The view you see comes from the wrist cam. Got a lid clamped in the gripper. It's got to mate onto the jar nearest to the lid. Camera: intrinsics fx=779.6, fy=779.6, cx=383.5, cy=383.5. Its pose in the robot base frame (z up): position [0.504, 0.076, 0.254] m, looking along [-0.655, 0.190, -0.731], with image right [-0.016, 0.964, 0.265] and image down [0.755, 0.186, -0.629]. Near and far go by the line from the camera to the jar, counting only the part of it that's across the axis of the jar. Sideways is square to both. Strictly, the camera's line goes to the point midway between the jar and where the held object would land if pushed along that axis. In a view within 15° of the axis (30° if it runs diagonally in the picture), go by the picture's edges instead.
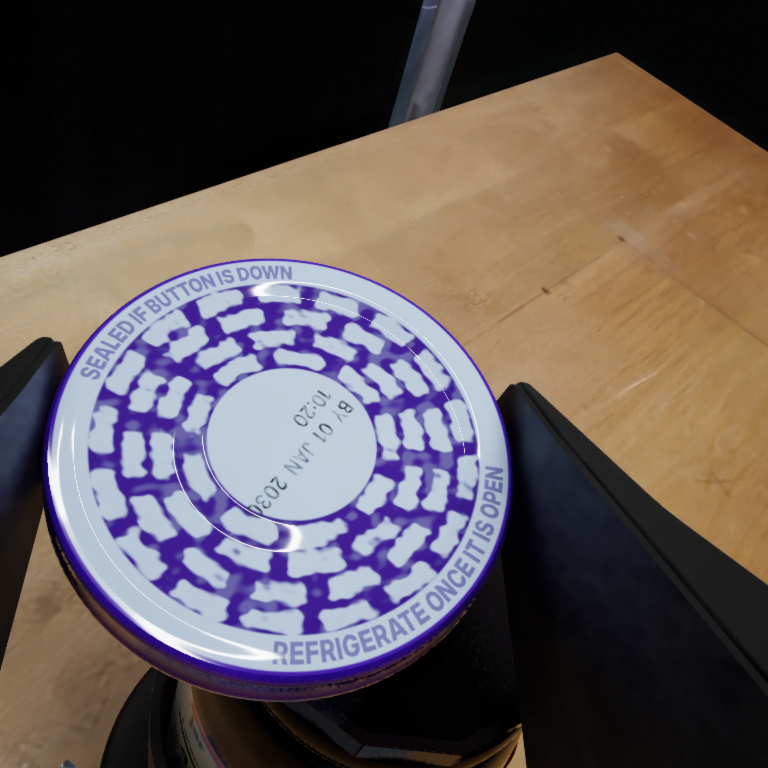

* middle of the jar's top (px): x=413, y=572
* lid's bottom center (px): x=287, y=462
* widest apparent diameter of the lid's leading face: 460 px
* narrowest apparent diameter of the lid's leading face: 416 px
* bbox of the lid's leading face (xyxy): [45, 283, 501, 702]
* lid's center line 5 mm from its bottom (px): x=291, y=447
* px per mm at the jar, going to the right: 5.7
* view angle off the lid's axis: 26 deg
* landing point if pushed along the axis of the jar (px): x=262, y=541

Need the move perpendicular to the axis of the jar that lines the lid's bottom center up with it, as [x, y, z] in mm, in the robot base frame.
[1.8, 26.8, 0.0]

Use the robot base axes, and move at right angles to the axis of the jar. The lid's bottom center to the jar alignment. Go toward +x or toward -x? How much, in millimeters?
1.8 mm +x

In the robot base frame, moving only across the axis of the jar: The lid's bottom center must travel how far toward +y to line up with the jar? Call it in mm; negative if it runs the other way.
26.8

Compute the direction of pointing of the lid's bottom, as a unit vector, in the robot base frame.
[-0.15, 0.04, -0.99]

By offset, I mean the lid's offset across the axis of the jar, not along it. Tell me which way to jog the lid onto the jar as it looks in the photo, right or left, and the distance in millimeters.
Right, 25.8 millimeters

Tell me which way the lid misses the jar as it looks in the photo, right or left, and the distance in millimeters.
Left, 25.8 millimeters

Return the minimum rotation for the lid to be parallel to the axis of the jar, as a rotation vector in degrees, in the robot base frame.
[-2, -9, 0]

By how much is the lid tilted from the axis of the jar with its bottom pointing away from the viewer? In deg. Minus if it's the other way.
9

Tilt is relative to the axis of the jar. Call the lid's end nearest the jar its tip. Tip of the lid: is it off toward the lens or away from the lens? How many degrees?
Away from the lens, 9°
